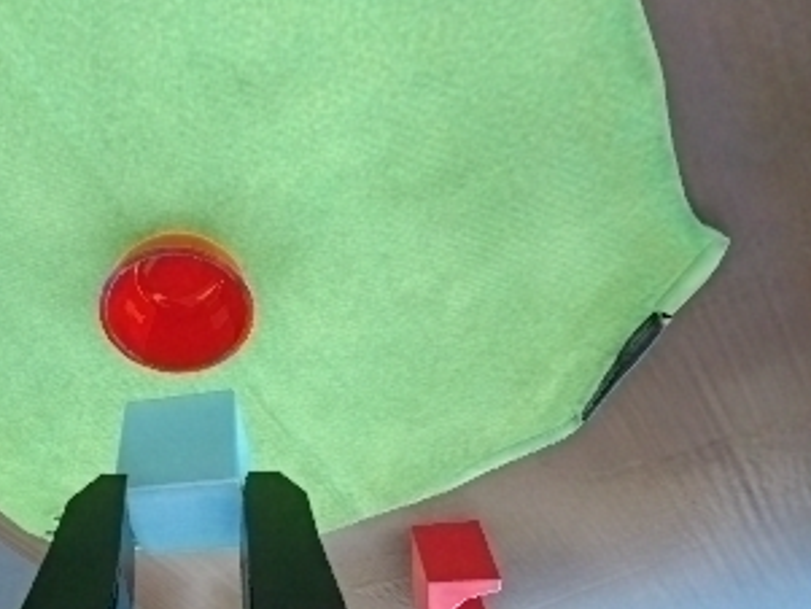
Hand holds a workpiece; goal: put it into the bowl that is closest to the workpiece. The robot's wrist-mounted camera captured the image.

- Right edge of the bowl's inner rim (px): [246, 320]

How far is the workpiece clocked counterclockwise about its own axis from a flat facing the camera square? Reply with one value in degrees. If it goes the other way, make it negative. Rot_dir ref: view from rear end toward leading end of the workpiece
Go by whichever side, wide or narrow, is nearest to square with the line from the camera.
13.2
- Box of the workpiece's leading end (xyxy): [123, 386, 251, 464]
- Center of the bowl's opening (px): [175, 315]
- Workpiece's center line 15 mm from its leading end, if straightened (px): [186, 481]
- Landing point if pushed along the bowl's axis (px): [196, 294]
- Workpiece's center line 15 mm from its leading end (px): [187, 484]
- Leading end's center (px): [189, 428]

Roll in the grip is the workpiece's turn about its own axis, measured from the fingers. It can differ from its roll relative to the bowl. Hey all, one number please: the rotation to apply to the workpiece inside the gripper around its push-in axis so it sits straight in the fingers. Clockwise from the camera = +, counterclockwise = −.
10.4°
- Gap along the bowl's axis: 54 mm
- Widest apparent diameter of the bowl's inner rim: 140 px
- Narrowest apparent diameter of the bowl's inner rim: 113 px
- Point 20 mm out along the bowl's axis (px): [171, 358]

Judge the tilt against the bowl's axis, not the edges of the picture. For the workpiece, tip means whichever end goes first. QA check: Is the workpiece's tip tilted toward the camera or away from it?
The tip is tilted 3.8° toward the camera.

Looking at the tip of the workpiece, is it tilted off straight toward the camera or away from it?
Toward

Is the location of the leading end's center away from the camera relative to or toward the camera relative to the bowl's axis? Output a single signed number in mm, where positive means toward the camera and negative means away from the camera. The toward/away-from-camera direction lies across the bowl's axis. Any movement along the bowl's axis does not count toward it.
8
